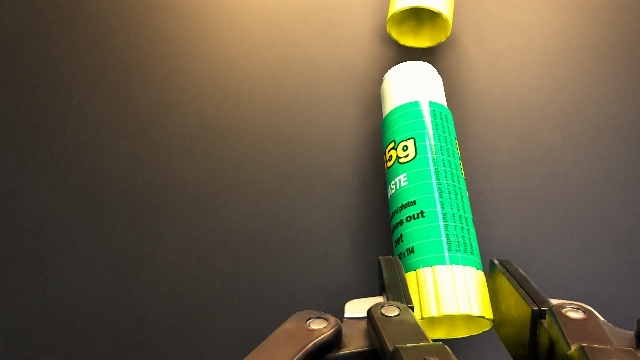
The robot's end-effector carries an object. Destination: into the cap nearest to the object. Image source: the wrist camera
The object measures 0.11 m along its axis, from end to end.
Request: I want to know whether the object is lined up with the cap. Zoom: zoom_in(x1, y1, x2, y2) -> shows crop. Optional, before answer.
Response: zoom_in(260, 0, 590, 330)
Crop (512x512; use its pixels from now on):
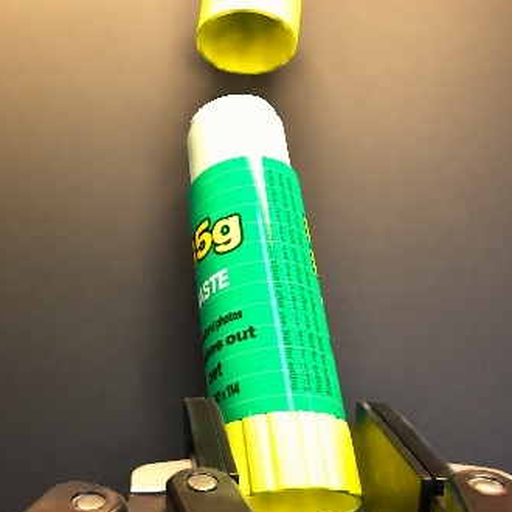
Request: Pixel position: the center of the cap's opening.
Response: (245, 43)
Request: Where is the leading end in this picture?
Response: (232, 124)
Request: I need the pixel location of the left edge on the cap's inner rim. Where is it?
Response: (199, 39)
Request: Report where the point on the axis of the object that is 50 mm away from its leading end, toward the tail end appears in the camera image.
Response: (254, 270)
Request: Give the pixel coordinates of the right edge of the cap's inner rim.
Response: (292, 48)
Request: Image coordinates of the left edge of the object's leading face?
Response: (189, 126)
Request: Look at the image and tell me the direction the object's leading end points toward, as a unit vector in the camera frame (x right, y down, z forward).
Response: [-0.01, -0.85, 0.53]
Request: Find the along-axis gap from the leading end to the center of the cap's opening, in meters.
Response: 0.0294 m
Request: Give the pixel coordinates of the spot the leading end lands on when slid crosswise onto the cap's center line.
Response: (233, 126)
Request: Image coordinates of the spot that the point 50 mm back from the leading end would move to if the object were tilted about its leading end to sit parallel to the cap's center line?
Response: (209, 284)
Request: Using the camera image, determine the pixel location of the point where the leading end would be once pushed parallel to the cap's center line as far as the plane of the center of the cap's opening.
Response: (244, 41)
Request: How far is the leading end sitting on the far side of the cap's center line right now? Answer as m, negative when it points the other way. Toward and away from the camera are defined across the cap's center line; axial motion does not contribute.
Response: -0.0009
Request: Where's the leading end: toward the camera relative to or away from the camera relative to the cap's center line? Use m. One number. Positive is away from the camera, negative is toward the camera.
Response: -0.0009
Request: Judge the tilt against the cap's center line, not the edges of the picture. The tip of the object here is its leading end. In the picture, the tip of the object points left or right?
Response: left
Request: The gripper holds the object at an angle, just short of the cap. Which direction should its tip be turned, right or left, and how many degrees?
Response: Right, 12 degrees
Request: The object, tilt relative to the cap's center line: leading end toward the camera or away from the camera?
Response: away
